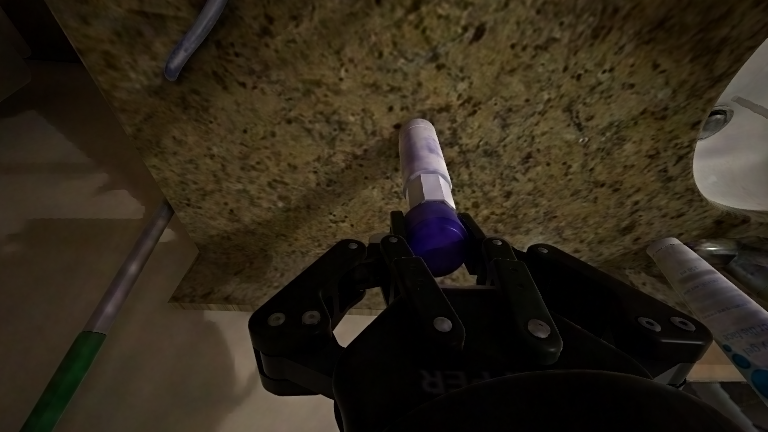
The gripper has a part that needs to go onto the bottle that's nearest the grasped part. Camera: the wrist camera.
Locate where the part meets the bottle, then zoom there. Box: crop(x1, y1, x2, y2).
crop(380, 150, 530, 300)
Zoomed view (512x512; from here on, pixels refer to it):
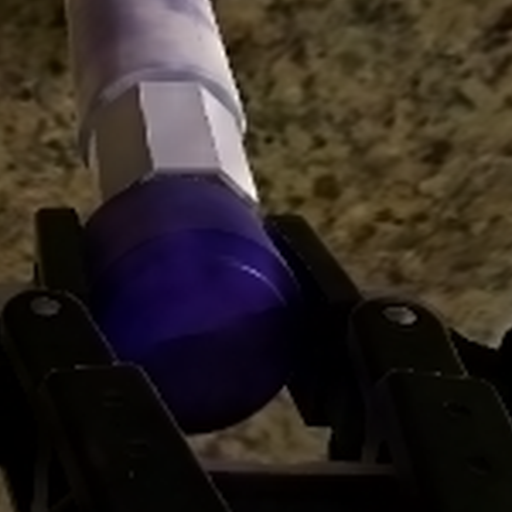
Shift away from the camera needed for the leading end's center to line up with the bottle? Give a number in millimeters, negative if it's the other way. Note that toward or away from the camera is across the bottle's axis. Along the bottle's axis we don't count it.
-0.1
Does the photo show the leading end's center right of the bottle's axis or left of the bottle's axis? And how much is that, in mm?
3.3 mm left
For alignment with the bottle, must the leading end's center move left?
no
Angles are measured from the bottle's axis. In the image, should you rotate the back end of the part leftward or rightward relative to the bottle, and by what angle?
Leftward, 6°
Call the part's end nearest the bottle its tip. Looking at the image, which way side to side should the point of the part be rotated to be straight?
Right
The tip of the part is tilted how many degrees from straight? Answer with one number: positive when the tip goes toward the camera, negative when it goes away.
-21°
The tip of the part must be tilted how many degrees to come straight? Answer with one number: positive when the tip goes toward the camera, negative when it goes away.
+21°
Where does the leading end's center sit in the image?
(166,267)
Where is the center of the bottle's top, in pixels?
(177,227)
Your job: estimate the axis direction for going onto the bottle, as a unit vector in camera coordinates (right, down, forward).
[-0.01, -0.69, 0.72]
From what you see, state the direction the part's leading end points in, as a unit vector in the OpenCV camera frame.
[-0.02, -0.38, 0.93]
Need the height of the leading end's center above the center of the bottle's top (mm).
9.4
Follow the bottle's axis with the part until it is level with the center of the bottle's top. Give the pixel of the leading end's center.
(160,231)
